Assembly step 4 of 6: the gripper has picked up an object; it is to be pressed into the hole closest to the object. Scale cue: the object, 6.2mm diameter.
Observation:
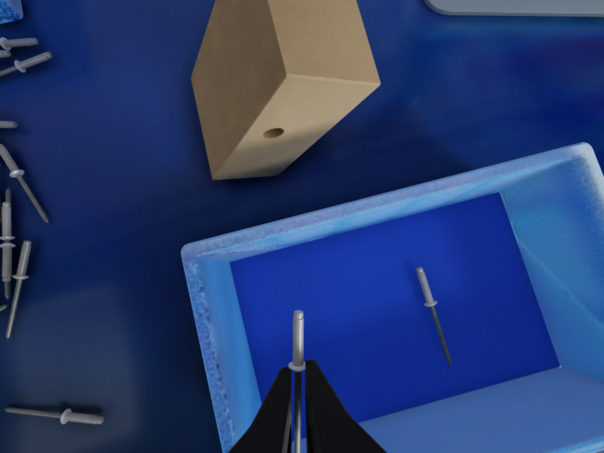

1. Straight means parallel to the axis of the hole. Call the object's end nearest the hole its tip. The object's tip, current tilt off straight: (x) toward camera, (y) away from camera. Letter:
x
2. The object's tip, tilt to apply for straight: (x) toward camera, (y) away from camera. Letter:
y
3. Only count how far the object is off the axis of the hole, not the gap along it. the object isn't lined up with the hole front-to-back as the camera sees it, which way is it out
forward, toward the camera
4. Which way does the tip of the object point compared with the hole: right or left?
Right
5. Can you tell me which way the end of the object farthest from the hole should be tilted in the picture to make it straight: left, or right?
Right
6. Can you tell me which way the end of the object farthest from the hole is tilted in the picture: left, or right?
Left
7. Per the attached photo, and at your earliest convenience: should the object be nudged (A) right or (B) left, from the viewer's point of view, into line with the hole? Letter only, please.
A
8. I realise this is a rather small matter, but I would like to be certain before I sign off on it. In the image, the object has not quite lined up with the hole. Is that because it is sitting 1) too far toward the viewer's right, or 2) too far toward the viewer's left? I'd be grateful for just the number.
2
